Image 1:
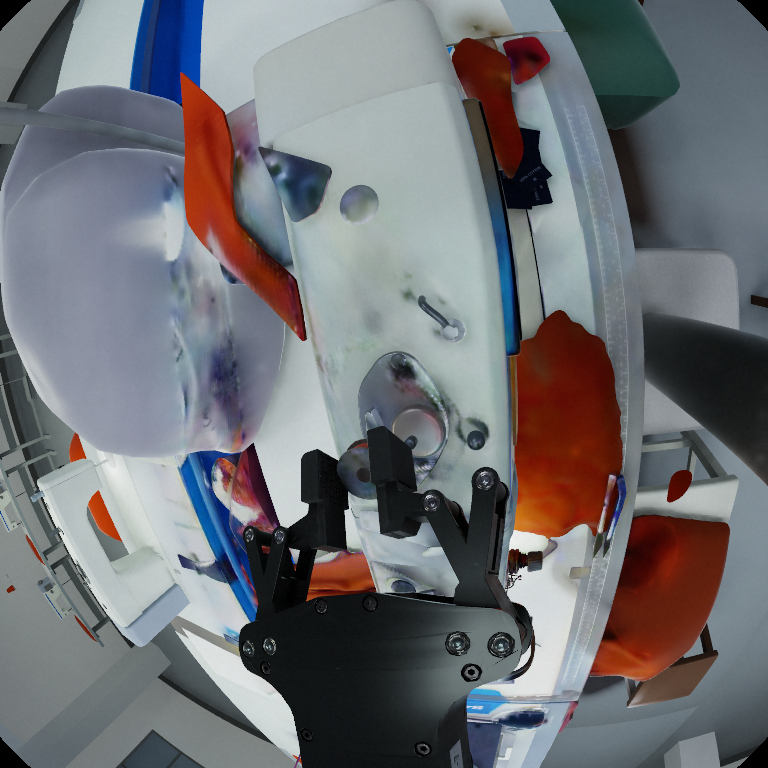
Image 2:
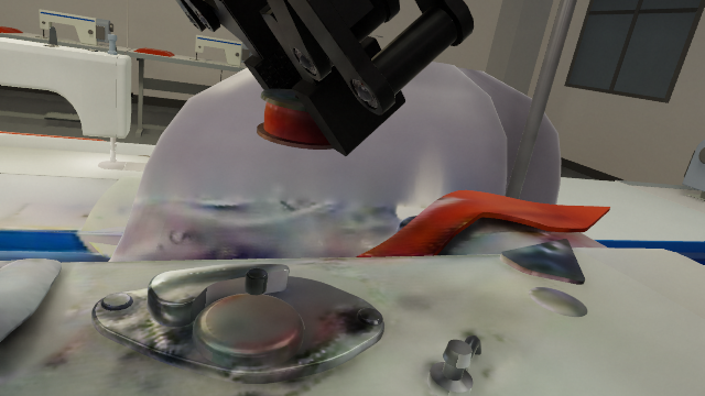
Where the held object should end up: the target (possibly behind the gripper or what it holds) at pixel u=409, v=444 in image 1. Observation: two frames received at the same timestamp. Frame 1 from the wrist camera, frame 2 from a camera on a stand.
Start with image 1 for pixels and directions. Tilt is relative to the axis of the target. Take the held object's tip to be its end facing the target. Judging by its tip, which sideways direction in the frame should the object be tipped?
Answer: Right
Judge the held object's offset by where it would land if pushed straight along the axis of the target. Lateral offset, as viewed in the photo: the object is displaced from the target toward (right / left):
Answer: Left
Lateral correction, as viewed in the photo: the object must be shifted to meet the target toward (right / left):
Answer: Right
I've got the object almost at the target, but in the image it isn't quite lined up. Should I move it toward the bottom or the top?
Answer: bottom
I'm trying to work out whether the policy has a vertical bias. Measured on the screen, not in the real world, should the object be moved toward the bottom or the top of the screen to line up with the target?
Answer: Bottom
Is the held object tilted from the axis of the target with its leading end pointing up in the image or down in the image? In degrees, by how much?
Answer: Up, 1.2 degrees
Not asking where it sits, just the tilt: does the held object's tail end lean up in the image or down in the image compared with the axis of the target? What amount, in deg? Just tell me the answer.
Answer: Down, 1.2 degrees
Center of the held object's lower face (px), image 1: [372, 463]
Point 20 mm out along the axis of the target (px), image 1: [396, 464]
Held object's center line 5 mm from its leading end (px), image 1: [368, 470]
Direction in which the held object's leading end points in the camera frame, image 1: [0.25, -0.28, 0.93]
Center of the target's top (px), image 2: [257, 272]
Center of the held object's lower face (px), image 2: [301, 136]
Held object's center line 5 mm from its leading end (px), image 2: [303, 115]
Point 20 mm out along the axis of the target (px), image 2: [265, 197]
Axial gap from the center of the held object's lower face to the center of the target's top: 34.9 mm
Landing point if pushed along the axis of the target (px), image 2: [285, 265]
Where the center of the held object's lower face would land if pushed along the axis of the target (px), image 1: [399, 429]
